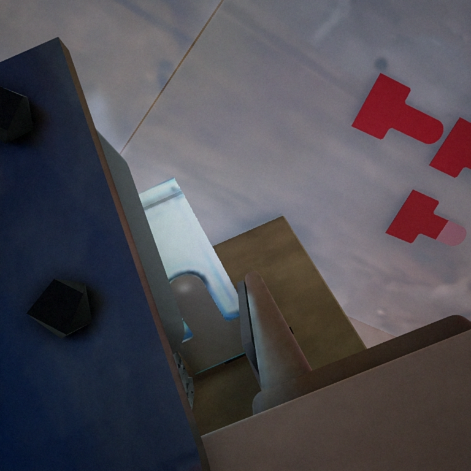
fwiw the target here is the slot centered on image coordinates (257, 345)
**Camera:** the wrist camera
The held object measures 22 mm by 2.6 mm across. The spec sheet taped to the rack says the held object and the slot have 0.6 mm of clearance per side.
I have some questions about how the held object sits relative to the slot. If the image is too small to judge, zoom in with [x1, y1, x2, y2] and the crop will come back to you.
[30, 181, 320, 471]
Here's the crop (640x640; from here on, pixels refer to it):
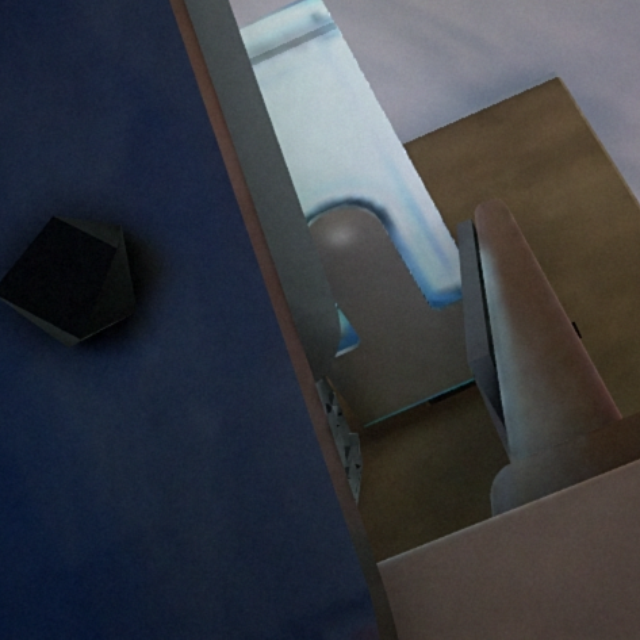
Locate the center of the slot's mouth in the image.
(501, 364)
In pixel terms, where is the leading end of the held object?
(440, 390)
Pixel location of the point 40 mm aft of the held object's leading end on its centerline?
(317, 198)
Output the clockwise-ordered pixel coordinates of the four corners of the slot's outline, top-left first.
(422, 390), (574, 321), (581, 337), (426, 407)
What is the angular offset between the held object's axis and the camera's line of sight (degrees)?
39 deg
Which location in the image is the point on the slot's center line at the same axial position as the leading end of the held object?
(492, 348)
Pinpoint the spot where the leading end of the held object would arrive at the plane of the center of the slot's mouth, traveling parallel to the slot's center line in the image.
(449, 406)
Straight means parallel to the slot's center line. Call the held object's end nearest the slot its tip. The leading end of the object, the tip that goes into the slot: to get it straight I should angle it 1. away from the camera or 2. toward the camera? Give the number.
2
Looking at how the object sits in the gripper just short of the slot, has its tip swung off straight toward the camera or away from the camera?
Its tip has swung 13° away from the camera.
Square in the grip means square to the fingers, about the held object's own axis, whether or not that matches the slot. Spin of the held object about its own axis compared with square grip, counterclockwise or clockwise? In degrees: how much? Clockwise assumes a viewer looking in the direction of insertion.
Counterclockwise, 1 deg
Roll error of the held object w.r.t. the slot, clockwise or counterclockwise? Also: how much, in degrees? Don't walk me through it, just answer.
Clockwise, 1 deg
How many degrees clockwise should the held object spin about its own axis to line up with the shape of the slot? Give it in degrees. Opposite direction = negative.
-1
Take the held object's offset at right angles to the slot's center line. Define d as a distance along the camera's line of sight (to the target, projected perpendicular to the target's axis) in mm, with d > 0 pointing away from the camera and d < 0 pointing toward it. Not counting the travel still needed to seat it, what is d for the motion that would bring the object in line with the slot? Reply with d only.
2.4
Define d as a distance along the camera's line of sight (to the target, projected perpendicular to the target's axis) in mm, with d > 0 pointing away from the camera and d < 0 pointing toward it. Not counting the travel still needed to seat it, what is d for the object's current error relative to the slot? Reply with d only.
-2.4
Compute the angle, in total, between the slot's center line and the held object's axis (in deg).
13 deg
